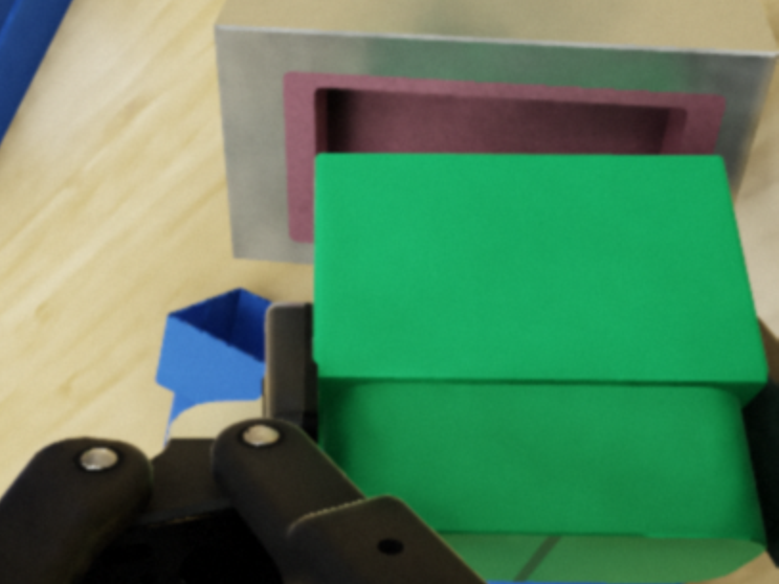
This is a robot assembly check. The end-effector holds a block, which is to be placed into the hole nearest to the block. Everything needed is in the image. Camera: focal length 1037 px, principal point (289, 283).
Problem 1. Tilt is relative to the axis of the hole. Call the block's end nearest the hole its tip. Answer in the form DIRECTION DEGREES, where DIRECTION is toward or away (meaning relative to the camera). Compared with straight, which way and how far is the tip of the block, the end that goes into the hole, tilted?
toward 23
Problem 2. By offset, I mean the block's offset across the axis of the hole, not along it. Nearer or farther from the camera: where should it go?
farther
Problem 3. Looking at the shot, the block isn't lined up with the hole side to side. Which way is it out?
Right
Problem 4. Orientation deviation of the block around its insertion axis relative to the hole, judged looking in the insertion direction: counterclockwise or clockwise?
clockwise
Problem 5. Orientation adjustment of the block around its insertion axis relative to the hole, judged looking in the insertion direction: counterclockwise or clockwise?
counterclockwise
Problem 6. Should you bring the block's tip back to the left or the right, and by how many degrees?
The right, 6°
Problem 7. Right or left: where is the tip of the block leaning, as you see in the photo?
left
